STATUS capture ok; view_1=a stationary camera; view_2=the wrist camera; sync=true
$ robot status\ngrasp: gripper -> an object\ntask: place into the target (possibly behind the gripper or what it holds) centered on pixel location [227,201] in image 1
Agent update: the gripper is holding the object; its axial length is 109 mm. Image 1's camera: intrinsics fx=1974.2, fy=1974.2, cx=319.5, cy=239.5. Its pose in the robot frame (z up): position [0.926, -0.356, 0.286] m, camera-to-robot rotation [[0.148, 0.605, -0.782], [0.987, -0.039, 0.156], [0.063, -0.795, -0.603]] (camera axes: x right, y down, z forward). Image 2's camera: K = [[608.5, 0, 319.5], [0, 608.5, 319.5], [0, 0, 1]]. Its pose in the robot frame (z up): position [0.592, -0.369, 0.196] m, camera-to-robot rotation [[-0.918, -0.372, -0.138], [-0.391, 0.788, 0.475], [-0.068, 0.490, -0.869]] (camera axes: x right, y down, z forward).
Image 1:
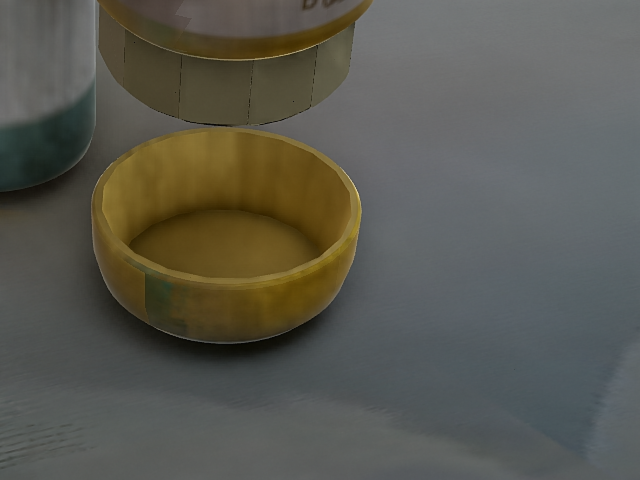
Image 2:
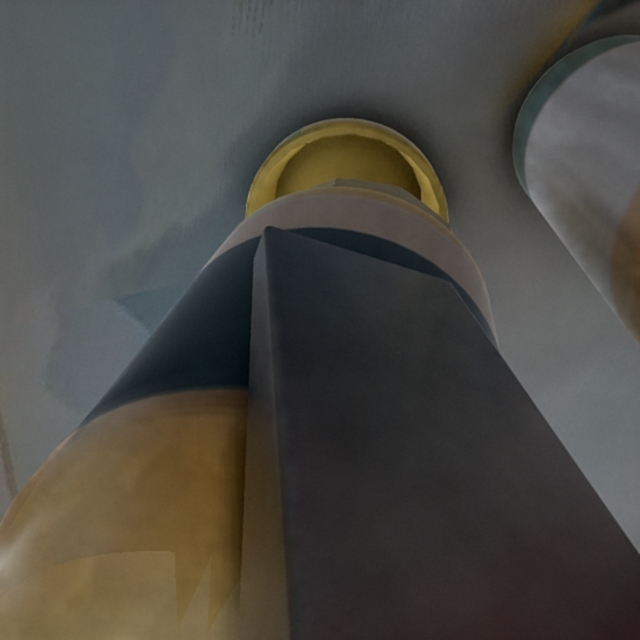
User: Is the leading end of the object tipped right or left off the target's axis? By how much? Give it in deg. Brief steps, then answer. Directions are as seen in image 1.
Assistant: Leading end at (226, 51)
10 mm back along its center line: (229, 13)
If it were straight, that would be at (227, 11)
The difference has a component of 1.3 px right
At about 4.73 px/mm, that's 1.3 / 4.73 = 0.3 mm
Its rear end leans asin(0.3 / 10) = 2° that way, so its leading end points left
So: left, 2°

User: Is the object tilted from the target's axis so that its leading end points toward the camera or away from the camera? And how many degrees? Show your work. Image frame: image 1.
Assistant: If it were straight, the object would be seen about 58° from end-on
It's seen about 53° from end-on
Its rear end leans 58 - 53 = 5° toward the camera, so its leading end points away from the camera
So: away, 5°

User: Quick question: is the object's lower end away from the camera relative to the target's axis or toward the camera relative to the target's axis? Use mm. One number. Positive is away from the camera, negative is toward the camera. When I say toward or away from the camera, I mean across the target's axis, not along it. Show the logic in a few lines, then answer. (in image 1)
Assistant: Image 1: leading end at (226, 51), target at (227, 201)
Image 2: leading end at (355, 285), target at (345, 229)
Let g be the gap along the axis, d the offset away from image 1's camera, and s the offset to the right in image 1
s ≈ -1.6 mm
In image 1 it looks 32.3 mm out along the axis: 0.81 g + 0.59 d = 32.3
In image 2 it looks 3.6 mm across the axis (right is positive): 0.89 d - 0.46 s = 3.6
Solving: g = 37.5 mm, d = 3.2 mm
So: 3.2
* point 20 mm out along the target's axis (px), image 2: (343, 255)
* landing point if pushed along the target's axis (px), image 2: (357, 230)
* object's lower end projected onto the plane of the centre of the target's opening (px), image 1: (220, 193)
